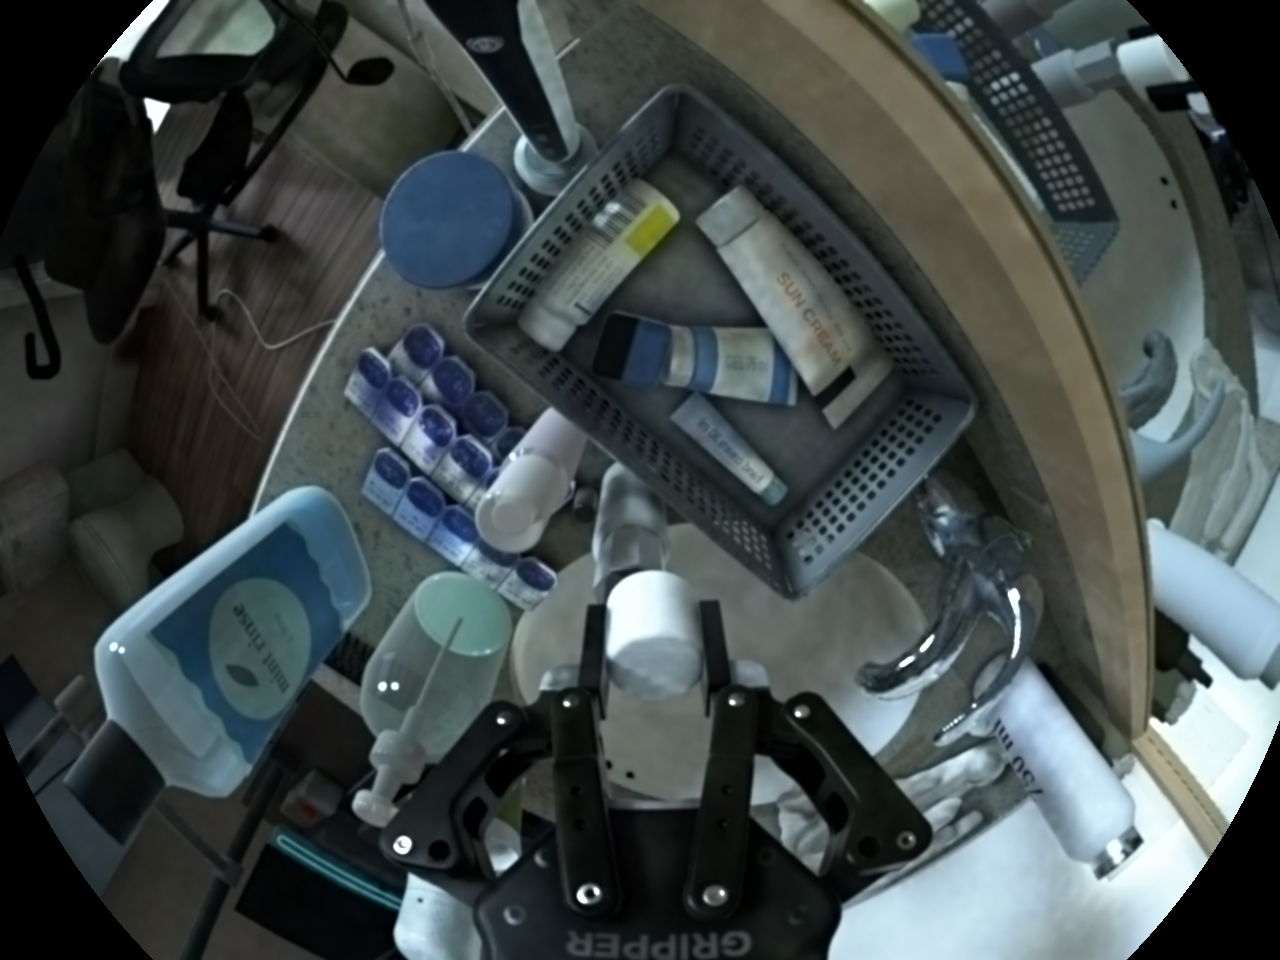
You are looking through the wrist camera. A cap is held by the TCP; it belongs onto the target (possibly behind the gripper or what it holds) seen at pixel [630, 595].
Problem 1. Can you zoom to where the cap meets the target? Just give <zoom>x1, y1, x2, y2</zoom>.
<zoom>550, 510, 780, 740</zoom>
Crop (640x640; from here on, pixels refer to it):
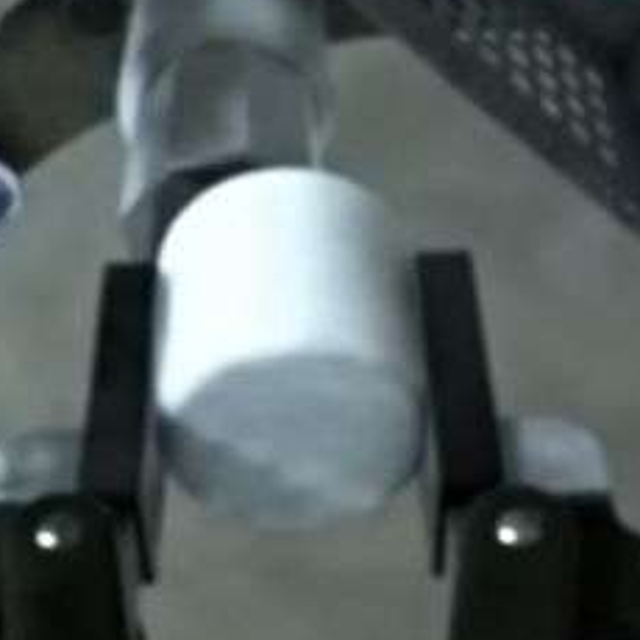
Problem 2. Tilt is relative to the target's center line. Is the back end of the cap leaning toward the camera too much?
No
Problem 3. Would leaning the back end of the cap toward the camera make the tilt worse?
No
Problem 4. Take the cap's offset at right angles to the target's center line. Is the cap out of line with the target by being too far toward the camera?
No
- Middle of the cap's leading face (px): [286, 265]
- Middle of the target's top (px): [224, 238]
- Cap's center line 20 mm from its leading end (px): [290, 364]
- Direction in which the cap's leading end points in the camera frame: [0.00, -0.40, 0.92]
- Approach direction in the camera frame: [-0.01, -0.35, 0.94]
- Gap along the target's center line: 2.9 mm
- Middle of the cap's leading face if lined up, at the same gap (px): [224, 250]
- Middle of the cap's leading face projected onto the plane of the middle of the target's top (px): [285, 253]
